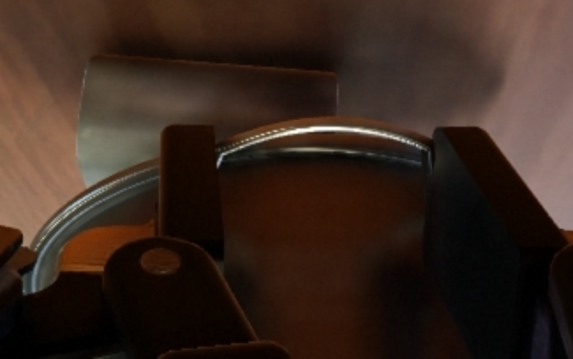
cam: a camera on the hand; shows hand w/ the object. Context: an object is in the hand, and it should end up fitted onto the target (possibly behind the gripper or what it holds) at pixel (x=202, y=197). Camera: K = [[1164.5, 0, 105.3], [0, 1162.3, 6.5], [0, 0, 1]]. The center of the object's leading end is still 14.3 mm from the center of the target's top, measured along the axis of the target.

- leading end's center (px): [279, 277]
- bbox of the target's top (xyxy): [72, 161, 333, 230]
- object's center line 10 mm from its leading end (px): [285, 327]
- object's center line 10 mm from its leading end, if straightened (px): [276, 331]
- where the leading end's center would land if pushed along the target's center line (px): [284, 203]
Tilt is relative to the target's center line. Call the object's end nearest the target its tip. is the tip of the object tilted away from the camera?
yes
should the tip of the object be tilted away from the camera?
no
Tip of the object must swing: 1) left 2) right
2
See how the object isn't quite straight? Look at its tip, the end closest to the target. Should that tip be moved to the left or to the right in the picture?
Right
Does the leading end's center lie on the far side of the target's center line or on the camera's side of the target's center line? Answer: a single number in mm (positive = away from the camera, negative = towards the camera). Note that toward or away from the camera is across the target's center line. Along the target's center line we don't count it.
-1
